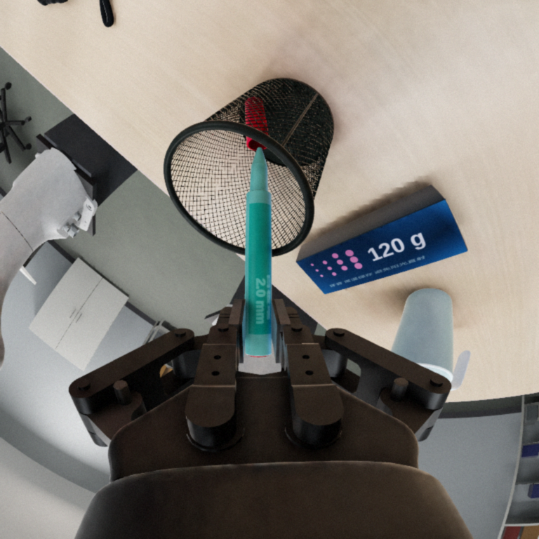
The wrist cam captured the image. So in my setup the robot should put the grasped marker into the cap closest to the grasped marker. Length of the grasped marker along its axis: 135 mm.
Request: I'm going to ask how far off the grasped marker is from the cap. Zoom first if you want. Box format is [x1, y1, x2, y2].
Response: [190, 90, 290, 190]
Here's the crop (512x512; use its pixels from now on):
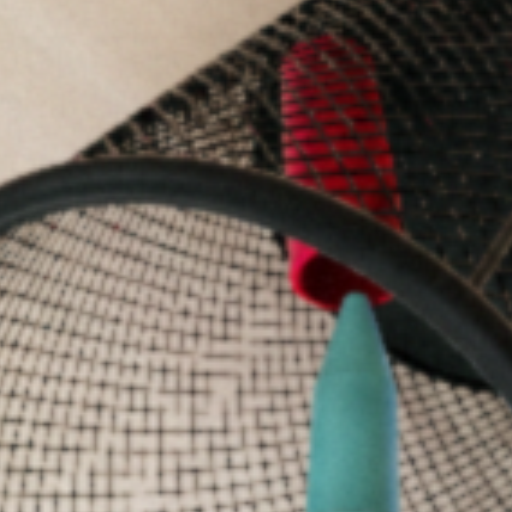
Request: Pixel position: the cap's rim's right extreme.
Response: (403, 270)
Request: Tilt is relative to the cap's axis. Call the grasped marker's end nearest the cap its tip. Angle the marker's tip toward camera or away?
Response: away
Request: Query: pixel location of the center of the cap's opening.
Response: (351, 276)
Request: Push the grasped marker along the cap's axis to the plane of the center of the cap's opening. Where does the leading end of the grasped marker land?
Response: (354, 277)
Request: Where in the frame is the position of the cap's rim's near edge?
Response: (347, 244)
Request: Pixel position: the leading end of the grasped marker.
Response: (356, 296)
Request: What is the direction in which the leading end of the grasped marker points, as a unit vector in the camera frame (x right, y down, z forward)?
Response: [0.00, -0.99, 0.10]
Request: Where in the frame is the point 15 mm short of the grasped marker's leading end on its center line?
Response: (354, 392)
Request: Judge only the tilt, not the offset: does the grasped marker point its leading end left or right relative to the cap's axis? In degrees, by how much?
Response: right, 6 degrees
